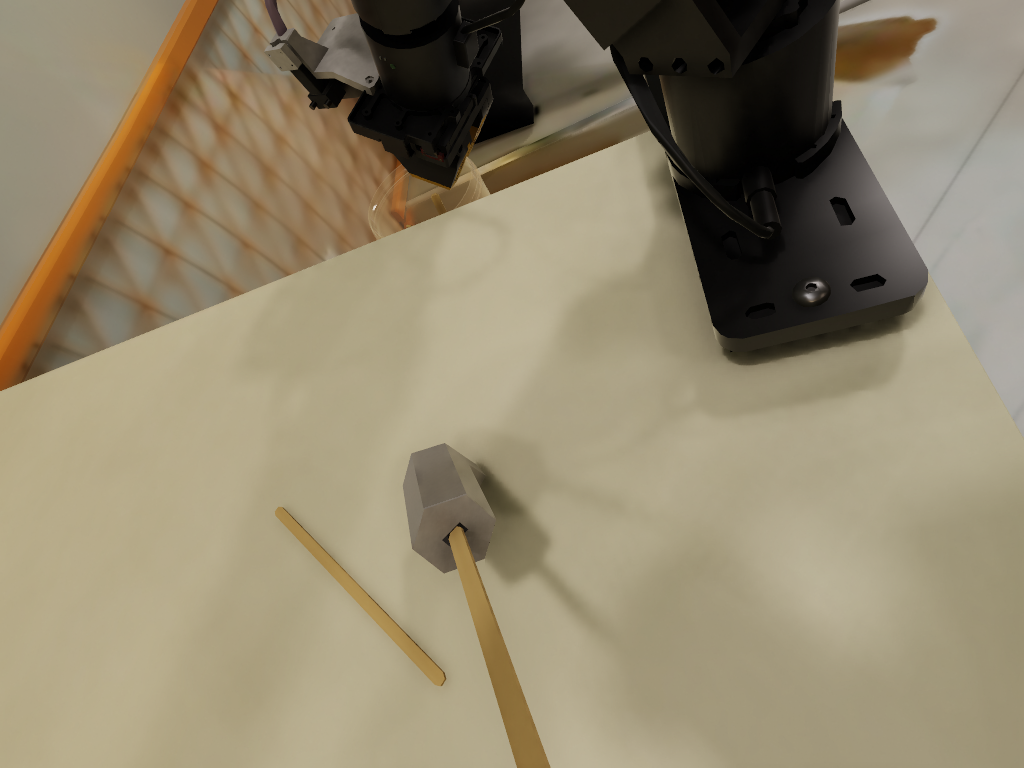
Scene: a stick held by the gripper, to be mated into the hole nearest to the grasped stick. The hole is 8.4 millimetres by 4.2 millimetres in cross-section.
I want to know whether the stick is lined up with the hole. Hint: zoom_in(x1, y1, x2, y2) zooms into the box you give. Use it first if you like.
zoom_in(380, 470, 480, 570)
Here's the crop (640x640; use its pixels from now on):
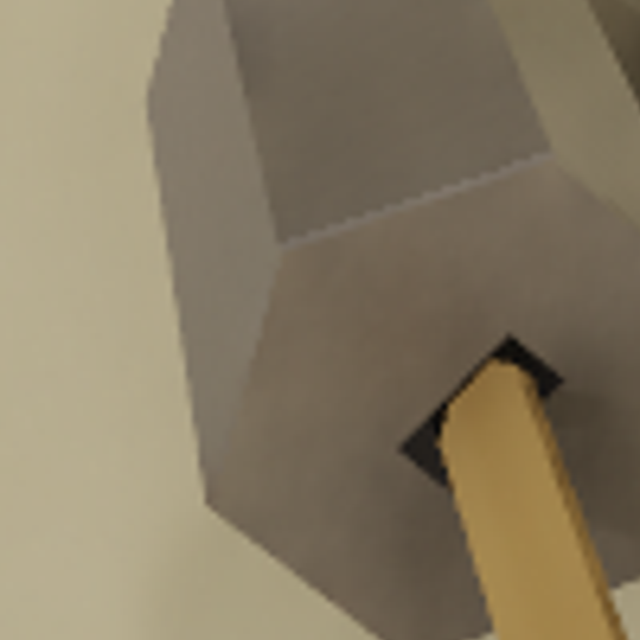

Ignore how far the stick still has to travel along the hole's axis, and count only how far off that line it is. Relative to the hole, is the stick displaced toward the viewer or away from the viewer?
Toward the viewer

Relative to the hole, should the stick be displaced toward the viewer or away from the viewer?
Away from the viewer
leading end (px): (478, 390)
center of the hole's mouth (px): (481, 414)
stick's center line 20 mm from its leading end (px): (546, 593)
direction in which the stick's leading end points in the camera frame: [-0.26, -0.20, 0.94]
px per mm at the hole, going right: 19.5
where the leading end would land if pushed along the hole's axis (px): (474, 377)
